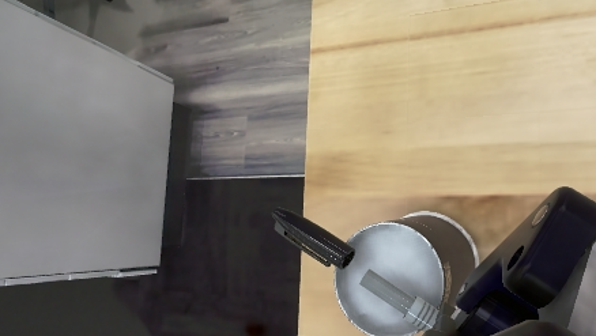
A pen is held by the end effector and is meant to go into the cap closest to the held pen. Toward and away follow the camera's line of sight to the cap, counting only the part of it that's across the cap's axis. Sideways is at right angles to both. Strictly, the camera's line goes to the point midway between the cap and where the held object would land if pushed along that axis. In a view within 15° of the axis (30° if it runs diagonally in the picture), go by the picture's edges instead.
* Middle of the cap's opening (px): [348, 259]
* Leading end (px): [364, 276]
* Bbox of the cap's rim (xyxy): [341, 250, 354, 267]
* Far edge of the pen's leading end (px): [365, 276]
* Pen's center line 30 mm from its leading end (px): [416, 310]
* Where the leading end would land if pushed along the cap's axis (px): [342, 261]
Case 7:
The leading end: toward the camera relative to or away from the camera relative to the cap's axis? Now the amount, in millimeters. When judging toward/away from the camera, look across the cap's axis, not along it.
Unclear from this view: probably between 9.0 mm toward and 1.0 mm away. A closer look or another angle would help.
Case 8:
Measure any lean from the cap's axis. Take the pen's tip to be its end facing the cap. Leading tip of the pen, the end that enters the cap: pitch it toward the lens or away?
Away
